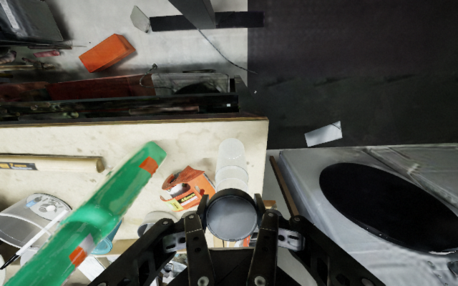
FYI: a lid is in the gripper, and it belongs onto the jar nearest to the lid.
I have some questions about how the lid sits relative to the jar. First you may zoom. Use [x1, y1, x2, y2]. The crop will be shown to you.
[170, 150, 280, 260]
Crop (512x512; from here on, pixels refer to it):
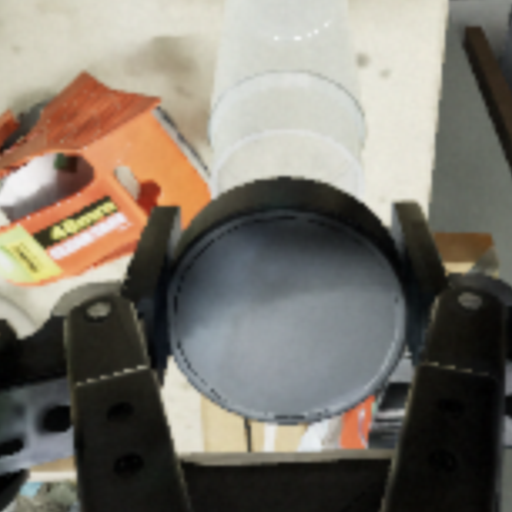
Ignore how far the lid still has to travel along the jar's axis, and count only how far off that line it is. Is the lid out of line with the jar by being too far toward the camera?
Yes
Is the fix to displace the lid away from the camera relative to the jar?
Yes
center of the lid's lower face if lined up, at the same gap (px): (287, 299)
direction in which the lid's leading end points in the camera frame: [0.02, -0.18, 0.98]
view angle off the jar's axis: 45°
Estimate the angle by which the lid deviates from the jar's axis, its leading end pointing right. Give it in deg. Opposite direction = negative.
0
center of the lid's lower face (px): (286, 283)
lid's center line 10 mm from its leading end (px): (286, 313)
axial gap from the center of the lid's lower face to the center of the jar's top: 33.2 mm
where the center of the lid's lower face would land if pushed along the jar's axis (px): (285, 173)
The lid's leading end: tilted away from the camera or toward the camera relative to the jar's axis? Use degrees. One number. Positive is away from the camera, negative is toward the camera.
18
